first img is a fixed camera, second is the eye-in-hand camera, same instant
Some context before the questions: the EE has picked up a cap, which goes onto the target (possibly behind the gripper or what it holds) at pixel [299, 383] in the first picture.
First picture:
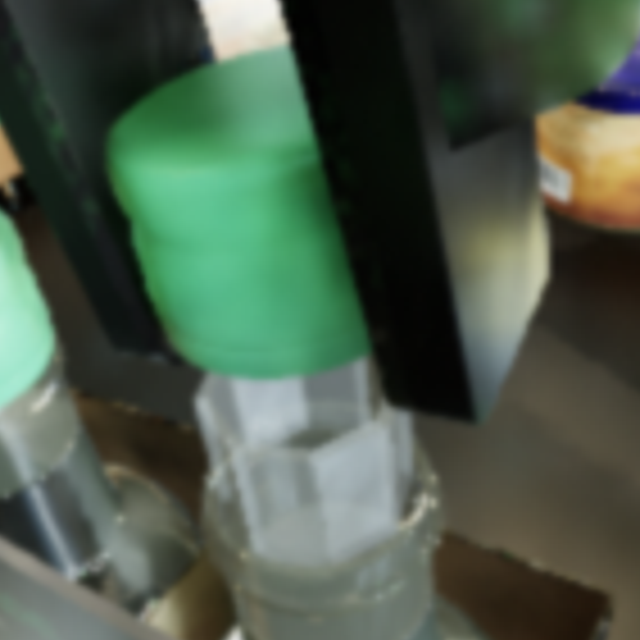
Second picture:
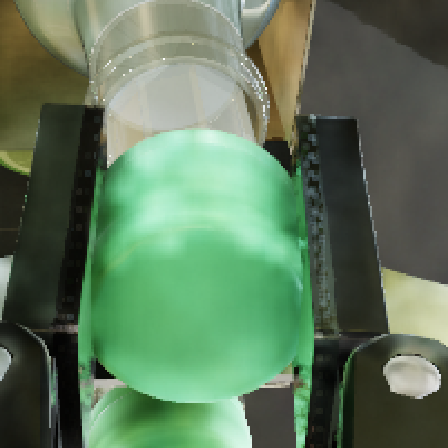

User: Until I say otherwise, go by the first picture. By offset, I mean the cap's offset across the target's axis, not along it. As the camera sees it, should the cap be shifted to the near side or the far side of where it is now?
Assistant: the near side
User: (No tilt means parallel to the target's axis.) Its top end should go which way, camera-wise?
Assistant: Toward the camera.
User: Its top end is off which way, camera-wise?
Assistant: Away from the camera.
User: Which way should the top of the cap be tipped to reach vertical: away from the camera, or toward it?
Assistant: toward
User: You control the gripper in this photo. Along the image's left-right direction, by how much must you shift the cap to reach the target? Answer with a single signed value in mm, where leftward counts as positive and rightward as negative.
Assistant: +1.3 mm
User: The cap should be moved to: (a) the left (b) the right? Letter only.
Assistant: a
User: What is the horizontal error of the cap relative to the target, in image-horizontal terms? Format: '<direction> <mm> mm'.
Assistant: right 1.3 mm
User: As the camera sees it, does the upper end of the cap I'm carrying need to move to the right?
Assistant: Yes
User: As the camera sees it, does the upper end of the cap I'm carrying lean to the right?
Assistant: No
